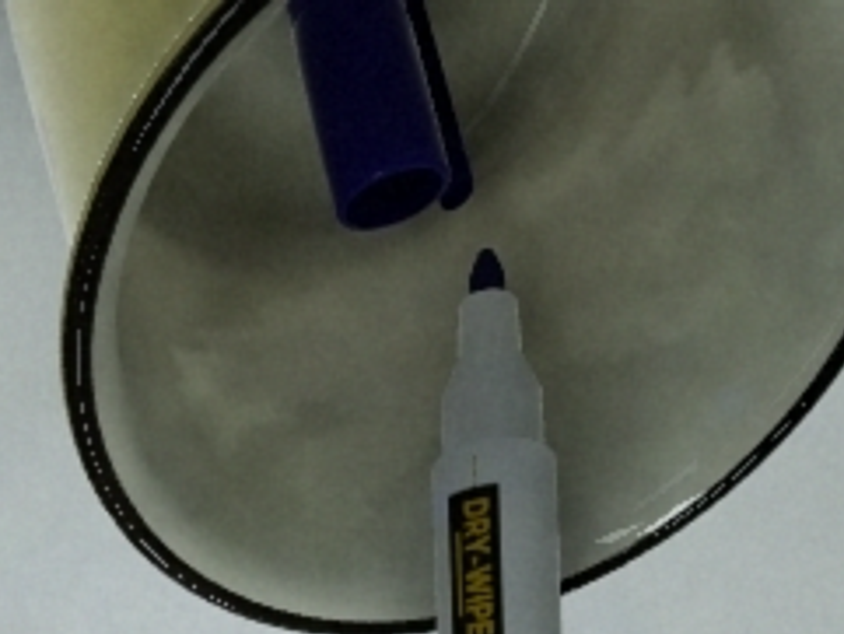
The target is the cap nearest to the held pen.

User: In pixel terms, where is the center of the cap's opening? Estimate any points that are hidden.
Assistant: [393, 198]

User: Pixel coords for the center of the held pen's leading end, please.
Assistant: [485, 249]

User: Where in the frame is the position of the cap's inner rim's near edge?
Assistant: [386, 175]

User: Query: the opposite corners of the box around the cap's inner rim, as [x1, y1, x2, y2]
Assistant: [345, 168, 442, 226]

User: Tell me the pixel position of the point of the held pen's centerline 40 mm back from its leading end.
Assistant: [496, 556]

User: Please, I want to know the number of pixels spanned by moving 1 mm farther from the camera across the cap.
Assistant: 3.5

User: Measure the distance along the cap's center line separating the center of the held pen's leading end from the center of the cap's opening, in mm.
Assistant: 13.3 mm

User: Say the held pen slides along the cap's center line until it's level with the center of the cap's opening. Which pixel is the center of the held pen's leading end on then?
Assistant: [459, 144]

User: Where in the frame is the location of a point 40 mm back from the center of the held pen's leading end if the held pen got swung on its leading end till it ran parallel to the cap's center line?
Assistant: [565, 560]

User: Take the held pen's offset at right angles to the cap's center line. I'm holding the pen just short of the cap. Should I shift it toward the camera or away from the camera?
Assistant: I should shift it away from the camera.

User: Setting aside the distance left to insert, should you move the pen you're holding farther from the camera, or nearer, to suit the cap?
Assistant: Farther

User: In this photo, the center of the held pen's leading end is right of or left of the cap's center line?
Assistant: right

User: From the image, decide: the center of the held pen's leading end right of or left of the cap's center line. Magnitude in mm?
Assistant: right, 9.5 mm

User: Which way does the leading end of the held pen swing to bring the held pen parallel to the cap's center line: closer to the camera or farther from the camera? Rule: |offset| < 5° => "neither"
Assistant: closer

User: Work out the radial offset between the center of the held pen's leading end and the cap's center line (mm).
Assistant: 11.8 mm
